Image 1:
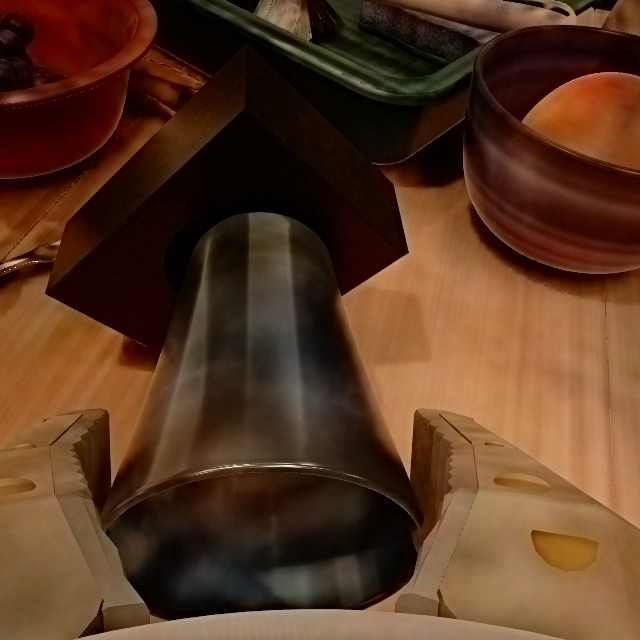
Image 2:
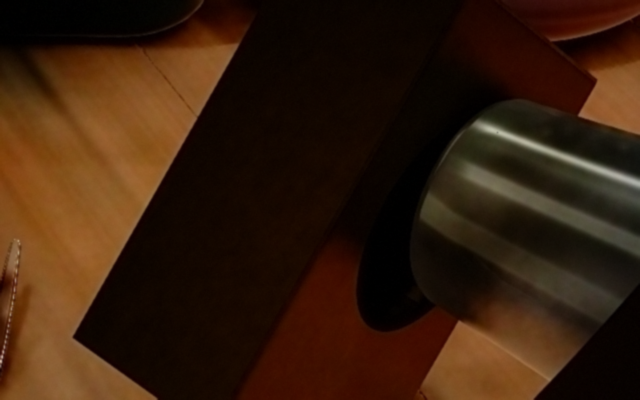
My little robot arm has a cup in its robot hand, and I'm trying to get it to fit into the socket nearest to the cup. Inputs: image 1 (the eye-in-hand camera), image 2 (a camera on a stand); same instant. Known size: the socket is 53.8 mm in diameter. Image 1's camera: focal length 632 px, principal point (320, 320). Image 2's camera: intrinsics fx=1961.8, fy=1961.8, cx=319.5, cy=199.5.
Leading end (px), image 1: (261, 267)
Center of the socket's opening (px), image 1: (241, 269)
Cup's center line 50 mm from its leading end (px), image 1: (260, 374)
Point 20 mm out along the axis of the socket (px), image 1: (240, 311)
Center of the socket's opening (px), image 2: (437, 223)
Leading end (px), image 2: (475, 199)
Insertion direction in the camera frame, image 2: [-0.75, -0.46, 0.48]
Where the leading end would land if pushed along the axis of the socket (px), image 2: (459, 190)
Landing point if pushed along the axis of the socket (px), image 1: (261, 258)

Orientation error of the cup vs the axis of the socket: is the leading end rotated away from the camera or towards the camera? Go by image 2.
Away

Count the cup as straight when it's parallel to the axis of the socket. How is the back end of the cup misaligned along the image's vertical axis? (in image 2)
Tilted up

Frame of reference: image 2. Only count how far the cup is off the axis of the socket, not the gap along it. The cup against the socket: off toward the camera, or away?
away

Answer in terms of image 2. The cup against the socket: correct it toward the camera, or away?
toward the camera
